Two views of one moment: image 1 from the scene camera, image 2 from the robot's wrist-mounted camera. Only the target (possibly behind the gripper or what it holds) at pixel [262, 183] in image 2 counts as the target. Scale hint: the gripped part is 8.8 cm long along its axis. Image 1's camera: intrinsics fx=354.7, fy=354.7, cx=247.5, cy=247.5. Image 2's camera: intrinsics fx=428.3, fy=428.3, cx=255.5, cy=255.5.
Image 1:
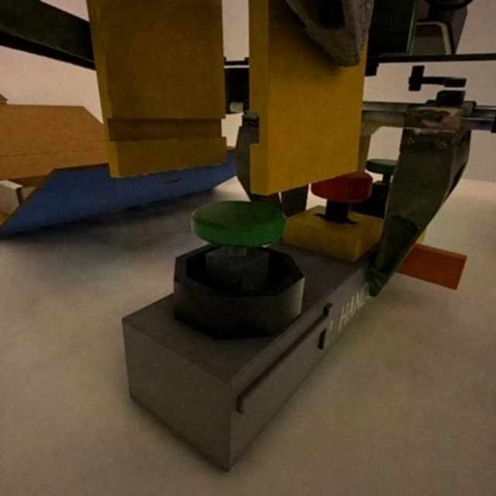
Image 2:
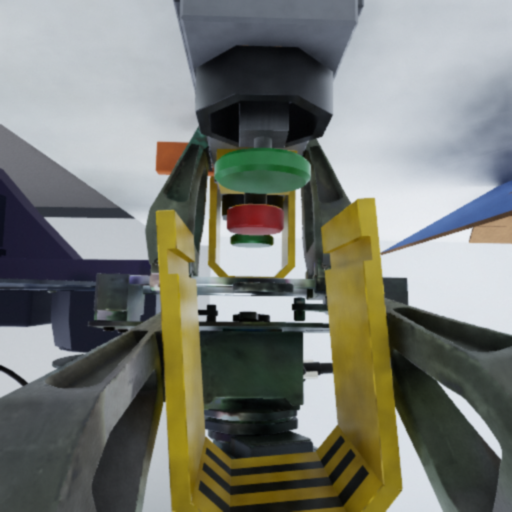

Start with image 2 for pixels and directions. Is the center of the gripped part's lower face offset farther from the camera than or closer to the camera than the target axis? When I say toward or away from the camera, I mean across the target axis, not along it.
Closer

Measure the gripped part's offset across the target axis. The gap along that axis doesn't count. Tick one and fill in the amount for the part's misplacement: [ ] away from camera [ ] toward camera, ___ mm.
Toward camera, 3.2 mm

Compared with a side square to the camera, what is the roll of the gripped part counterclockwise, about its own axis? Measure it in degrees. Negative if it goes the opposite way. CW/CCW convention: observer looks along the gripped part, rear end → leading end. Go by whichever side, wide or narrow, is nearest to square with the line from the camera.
-4

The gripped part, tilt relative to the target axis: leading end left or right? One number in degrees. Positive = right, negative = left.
-5
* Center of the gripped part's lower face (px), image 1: (235, 173)
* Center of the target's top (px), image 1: (239, 211)
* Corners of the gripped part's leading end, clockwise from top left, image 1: (110, 176), (218, 162), (357, 171), (268, 195)
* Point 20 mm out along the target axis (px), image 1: (242, 150)
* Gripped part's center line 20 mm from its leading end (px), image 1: (233, 105)
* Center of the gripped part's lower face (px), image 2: (261, 219)
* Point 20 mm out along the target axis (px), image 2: (261, 242)
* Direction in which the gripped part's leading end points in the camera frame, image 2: [-0.07, -0.99, 0.08]
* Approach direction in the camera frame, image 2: [0.01, -1.00, 0.10]
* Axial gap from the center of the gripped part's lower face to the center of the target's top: 13.0 mm
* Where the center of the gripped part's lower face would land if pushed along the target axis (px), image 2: (261, 180)
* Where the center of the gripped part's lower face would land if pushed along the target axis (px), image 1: (234, 213)

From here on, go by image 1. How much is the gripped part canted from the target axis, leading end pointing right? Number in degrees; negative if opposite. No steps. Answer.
3

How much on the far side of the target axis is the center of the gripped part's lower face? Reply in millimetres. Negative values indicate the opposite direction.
-2.7

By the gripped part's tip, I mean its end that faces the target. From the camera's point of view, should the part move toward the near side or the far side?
Toward the far side.
